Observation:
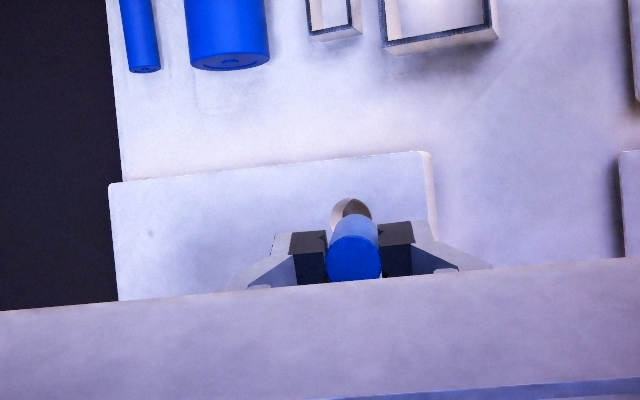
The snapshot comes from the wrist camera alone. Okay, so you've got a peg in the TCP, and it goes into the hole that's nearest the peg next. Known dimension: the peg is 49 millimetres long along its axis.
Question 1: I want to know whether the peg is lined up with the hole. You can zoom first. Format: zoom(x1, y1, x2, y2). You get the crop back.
zoom(230, 120, 470, 360)
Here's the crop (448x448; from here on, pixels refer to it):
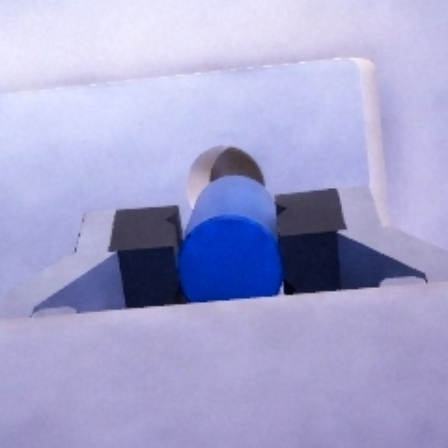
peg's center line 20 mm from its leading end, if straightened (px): (195,229)
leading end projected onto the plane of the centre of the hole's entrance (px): (274,203)
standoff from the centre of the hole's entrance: 24.6 mm
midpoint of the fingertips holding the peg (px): (231,236)

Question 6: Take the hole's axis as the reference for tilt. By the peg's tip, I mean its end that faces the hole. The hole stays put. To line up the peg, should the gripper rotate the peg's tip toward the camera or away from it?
Rotate the tip 17° toward the camera.
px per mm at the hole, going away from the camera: 4.5
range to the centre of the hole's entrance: 24.0 cm
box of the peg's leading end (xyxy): [193, 174, 277, 257]

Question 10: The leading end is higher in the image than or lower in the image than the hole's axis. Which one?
lower

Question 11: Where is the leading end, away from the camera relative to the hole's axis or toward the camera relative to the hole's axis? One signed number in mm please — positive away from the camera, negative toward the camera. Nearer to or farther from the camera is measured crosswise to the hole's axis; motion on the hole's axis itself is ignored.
-9.6

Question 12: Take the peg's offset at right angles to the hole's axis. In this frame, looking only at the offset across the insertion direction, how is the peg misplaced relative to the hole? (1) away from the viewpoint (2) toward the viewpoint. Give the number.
2
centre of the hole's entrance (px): (224,187)
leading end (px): (234,216)

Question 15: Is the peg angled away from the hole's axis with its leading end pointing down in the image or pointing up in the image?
up

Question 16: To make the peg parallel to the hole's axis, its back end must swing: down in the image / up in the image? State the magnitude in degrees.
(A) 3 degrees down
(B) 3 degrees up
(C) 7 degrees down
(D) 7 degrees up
D
